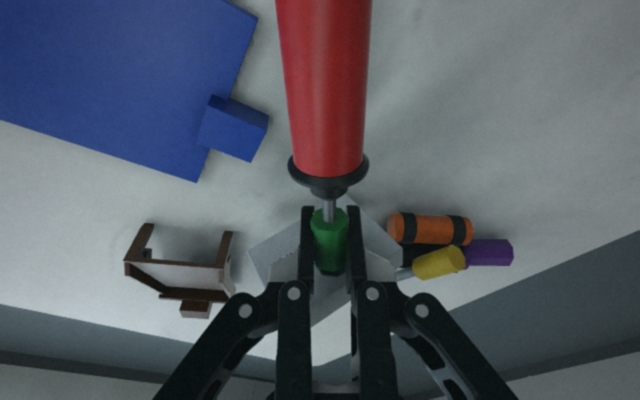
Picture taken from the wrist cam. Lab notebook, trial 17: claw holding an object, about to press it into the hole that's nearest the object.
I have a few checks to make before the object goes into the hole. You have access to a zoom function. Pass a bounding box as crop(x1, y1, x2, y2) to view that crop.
crop(210, 140, 410, 340)
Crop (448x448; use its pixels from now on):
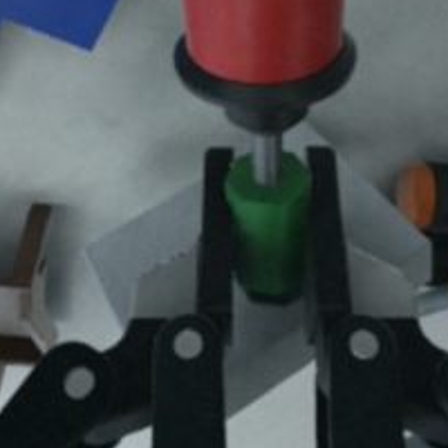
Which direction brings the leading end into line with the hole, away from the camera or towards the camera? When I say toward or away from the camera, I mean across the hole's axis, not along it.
Away
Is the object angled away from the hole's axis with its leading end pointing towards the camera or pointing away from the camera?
Towards
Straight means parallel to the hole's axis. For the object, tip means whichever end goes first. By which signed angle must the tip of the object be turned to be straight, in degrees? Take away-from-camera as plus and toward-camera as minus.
+4°
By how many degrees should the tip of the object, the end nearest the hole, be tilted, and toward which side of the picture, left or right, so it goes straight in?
10° to the right
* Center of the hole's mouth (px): [277, 266]
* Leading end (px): [270, 264]
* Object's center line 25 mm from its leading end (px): [268, 185]
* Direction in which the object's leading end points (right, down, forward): [0.04, 0.76, 0.64]
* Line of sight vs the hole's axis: 34 degrees
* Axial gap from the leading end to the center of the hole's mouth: 16 mm
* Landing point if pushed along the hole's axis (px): [282, 301]
